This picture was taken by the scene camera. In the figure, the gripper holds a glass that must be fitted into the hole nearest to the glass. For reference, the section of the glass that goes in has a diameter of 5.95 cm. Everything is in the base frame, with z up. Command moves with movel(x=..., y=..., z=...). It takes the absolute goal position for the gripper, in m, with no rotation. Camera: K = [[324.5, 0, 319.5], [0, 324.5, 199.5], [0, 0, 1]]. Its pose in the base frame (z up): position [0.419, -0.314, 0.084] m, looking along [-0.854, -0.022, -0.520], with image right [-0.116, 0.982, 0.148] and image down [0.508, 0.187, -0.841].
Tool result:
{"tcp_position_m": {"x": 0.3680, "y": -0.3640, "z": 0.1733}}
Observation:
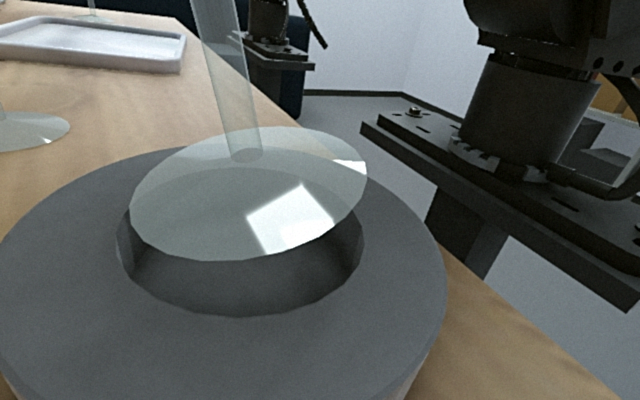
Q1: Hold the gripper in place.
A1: movel(x=0.3680, y=-0.3640, z=0.1733)
